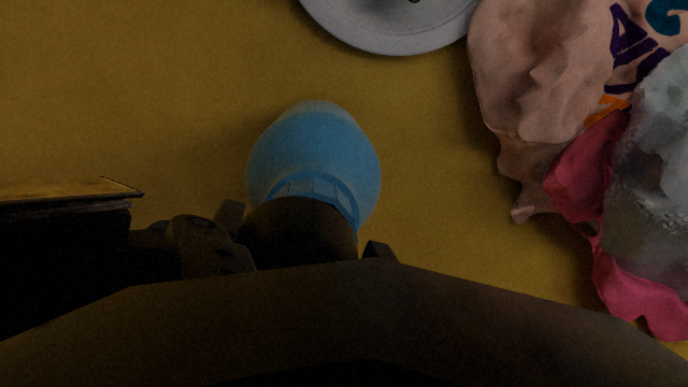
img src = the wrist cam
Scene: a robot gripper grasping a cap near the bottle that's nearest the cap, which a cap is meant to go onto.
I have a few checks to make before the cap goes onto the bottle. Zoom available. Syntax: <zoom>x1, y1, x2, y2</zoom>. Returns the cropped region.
<zoom>190, 130, 430, 370</zoom>
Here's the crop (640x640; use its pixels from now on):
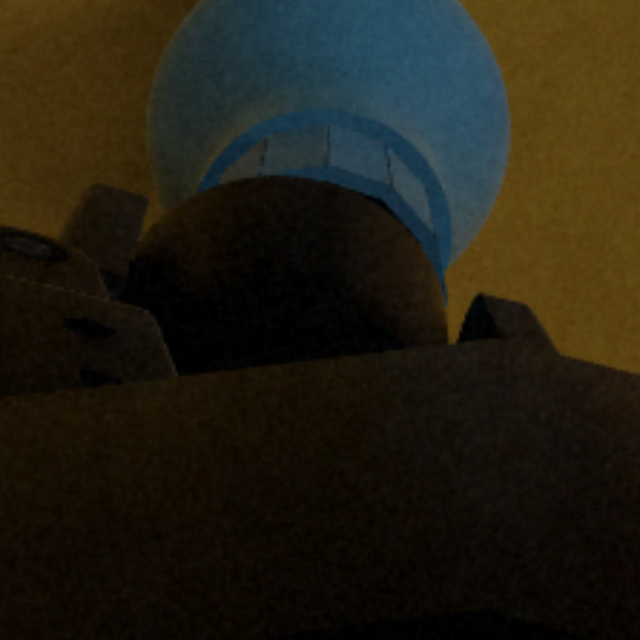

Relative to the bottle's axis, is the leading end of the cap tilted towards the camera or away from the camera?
towards

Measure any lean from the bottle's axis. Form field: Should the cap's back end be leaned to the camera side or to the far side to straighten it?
The back end should be leaned 8° to the camera side.

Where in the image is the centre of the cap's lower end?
[280, 329]

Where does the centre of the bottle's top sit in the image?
[317, 292]

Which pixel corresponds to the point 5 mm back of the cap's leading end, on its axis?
[277, 350]

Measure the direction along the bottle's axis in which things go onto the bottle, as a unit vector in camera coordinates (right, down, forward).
[-0.05, -0.23, 0.97]

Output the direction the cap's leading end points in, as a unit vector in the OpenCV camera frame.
[-0.03, -0.36, 0.93]

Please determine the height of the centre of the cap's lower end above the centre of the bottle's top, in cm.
1.54

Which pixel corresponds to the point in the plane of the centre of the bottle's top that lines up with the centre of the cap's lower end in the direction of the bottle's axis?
[284, 287]

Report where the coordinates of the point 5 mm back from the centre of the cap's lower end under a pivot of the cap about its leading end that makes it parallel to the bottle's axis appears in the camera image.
[278, 344]
